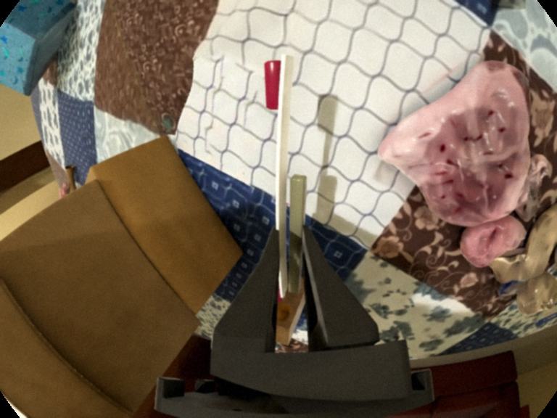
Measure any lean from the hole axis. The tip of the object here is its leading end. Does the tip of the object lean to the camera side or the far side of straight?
It leans to the far side, by 3°.
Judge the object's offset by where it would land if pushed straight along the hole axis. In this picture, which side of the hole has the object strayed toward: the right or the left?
It has strayed toward the left.
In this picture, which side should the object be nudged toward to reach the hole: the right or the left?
It should be nudged toward the right.
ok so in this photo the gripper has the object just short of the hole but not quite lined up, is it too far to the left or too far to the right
too far to the left
